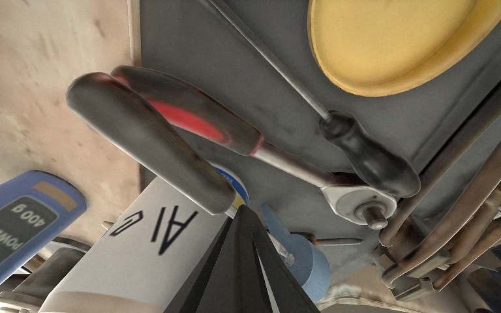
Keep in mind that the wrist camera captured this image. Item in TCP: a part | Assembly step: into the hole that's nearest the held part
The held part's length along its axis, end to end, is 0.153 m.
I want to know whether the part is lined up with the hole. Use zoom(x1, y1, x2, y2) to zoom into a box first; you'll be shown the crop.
zoom(230, 210, 330, 310)
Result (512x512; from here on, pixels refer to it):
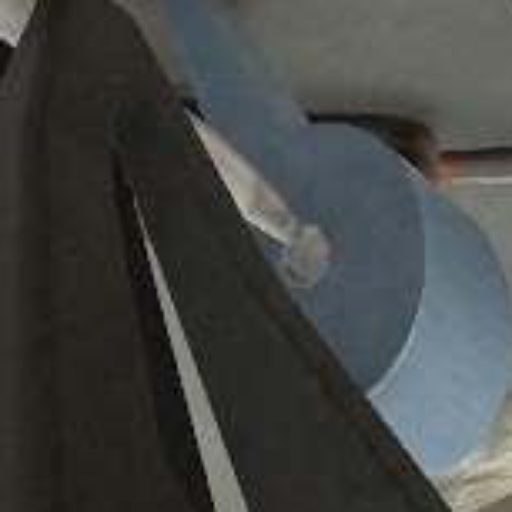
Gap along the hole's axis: 3.6 mm
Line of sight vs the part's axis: 41.9°
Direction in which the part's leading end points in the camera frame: [0.65, 0.69, 0.32]
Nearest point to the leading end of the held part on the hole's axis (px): [288, 243]
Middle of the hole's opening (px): [304, 254]
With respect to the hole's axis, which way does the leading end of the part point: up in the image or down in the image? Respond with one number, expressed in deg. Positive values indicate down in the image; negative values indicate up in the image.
2.9
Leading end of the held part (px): [294, 233]
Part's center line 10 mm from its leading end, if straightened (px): [251, 201]
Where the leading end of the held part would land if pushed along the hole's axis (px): [309, 244]
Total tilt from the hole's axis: 2.9°
